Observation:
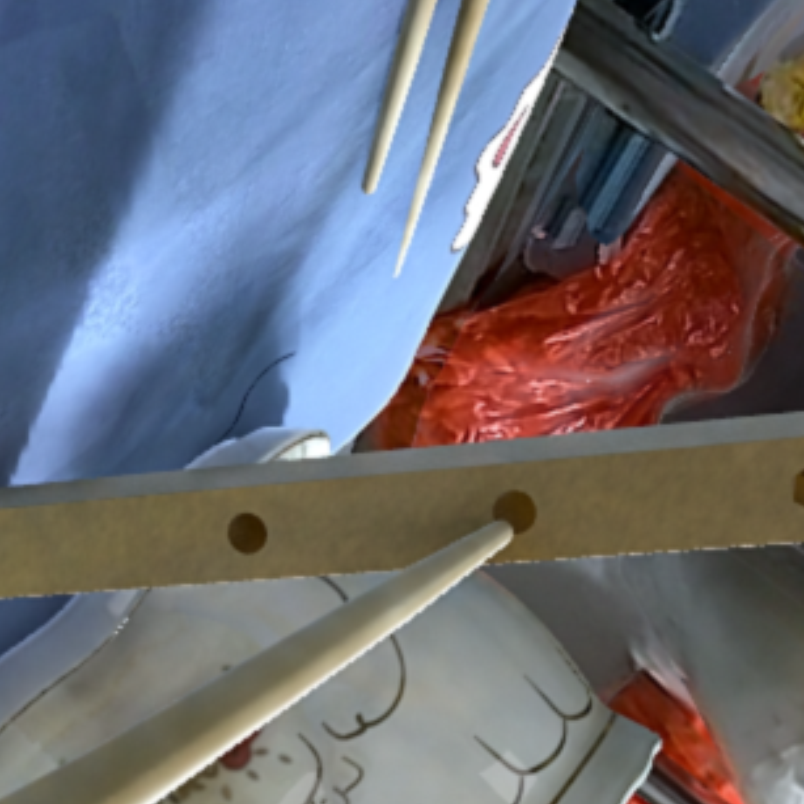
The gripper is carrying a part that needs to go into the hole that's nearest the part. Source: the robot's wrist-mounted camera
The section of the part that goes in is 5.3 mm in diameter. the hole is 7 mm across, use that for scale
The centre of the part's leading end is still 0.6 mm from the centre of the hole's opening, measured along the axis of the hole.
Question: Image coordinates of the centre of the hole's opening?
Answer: [514, 512]
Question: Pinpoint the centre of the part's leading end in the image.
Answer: [503, 530]
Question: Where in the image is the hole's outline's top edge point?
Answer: [514, 490]
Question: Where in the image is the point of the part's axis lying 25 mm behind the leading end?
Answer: [456, 560]
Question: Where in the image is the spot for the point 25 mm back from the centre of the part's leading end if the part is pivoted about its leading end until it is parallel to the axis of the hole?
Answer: [465, 557]
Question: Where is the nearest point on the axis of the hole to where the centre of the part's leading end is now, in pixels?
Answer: [513, 512]
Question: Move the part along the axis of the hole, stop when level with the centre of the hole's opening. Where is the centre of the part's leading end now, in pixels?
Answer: [504, 530]
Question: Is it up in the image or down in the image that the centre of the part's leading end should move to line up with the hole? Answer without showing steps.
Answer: Up
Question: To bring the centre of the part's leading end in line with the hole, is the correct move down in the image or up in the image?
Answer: Up
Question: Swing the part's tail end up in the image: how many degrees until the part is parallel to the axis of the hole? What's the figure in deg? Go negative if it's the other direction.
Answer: 1
